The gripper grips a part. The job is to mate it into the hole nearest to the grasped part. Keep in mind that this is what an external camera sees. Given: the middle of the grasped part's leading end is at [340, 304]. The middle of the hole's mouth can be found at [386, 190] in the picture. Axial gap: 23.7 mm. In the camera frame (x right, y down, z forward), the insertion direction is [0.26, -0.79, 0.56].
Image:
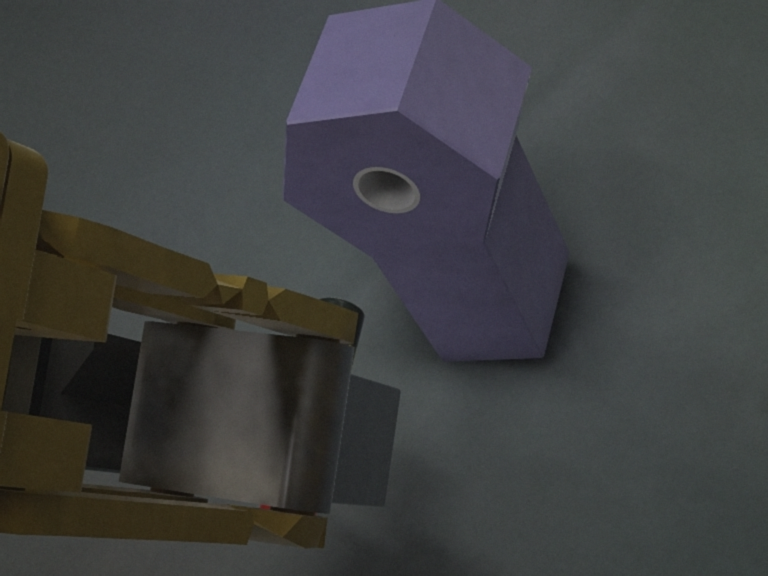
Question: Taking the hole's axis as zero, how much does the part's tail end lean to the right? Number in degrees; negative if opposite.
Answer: 4

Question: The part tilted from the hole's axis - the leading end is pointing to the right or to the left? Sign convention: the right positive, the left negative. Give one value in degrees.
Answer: -4

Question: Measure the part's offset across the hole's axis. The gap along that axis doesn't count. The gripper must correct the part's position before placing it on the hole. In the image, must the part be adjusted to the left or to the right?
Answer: To the right

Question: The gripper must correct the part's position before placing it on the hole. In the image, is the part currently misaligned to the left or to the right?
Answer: To the left

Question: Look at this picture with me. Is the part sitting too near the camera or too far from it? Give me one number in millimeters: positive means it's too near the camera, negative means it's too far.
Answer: -7.9 mm

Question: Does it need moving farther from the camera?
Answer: No.

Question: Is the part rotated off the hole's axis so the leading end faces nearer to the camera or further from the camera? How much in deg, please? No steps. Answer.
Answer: Nearer, 9°

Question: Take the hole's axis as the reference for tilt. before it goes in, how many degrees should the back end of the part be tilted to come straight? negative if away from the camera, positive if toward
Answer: +9°

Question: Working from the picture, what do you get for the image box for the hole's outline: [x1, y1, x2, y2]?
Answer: [358, 170, 414, 209]

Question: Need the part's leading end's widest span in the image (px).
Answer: 53 px

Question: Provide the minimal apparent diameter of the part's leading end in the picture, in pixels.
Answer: 22 px

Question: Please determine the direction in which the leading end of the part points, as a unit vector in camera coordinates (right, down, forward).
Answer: [0.21, -0.88, 0.43]

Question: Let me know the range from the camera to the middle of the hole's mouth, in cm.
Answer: 31.1 cm

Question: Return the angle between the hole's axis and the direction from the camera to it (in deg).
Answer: 52°

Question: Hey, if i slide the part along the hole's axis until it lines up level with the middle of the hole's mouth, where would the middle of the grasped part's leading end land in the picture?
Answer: [372, 211]
